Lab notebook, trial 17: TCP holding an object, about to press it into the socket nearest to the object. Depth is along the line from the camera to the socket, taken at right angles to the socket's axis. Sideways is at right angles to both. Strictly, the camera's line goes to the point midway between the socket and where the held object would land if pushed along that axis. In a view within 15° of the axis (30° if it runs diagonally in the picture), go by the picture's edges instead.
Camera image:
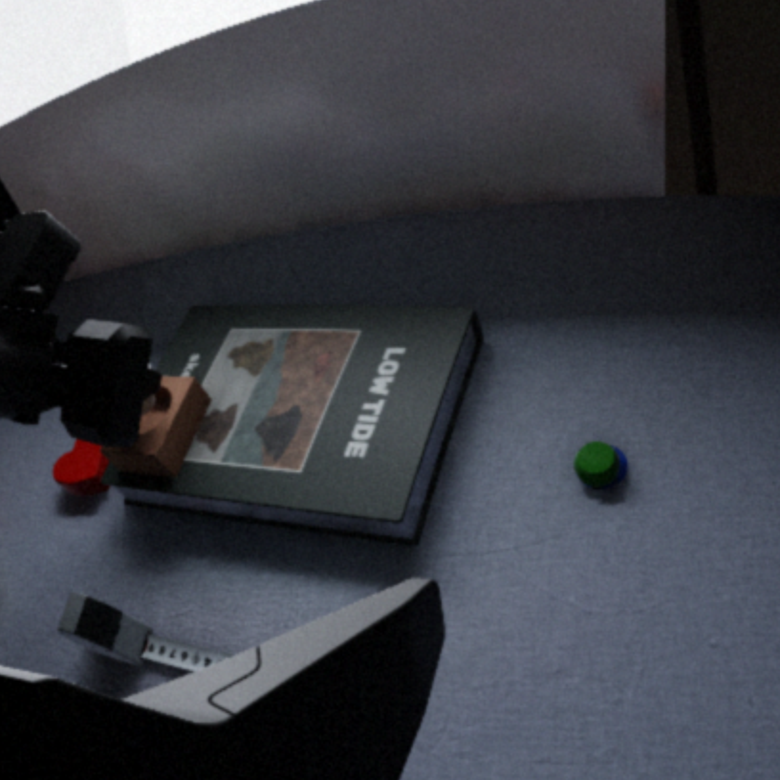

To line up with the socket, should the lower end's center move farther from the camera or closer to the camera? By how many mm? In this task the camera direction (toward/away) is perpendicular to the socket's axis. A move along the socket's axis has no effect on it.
Hard to tell from this view: probably between 8 mm closer and 2 mm farther. A closer look or another angle would help.
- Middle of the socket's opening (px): (148, 409)
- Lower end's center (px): (143, 405)
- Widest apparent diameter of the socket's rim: 57 px
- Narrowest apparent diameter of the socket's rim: 33 px
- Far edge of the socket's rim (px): (138, 397)
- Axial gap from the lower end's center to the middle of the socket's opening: 5 mm
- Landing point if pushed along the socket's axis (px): (147, 409)
